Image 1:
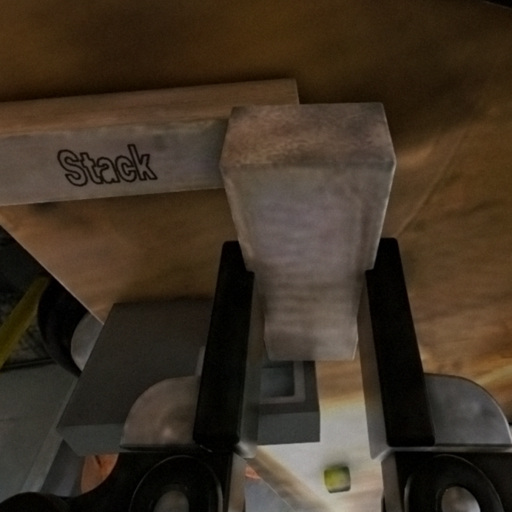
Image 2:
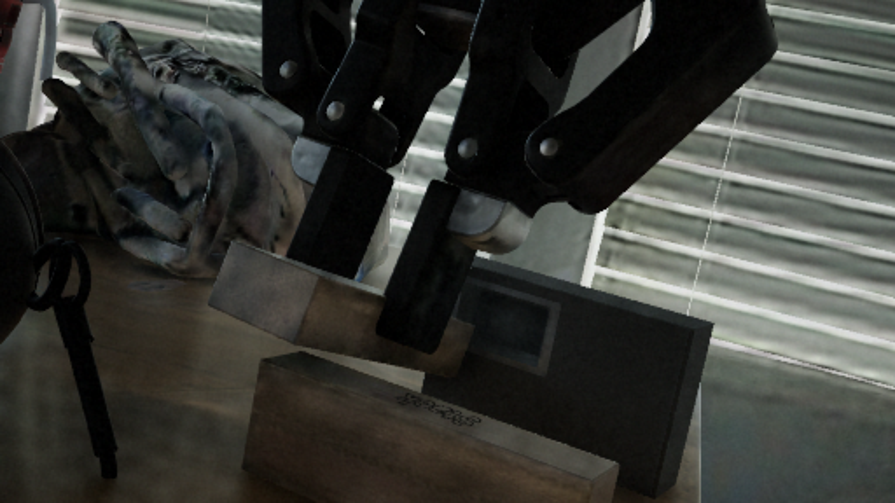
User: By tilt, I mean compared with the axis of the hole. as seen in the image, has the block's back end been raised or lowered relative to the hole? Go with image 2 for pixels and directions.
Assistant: it's been raised.
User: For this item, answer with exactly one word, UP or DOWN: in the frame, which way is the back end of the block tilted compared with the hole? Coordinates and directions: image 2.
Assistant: UP
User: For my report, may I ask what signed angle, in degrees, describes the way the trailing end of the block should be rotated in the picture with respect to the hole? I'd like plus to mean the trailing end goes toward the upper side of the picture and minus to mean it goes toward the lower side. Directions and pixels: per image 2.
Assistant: -12°
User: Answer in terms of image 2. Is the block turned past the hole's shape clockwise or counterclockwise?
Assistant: clockwise
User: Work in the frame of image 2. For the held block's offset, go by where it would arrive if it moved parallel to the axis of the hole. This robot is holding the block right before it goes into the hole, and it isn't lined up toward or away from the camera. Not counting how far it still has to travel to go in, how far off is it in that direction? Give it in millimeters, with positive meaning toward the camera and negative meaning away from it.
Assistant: -20.4 mm
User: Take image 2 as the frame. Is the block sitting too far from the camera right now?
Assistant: Yes
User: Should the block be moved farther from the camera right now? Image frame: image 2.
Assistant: No
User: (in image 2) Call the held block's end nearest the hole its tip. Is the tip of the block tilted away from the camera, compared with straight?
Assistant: Yes
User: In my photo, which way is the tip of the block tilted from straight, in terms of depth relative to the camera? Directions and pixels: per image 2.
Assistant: Away from the camera
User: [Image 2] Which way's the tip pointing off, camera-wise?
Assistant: Away from the camera.
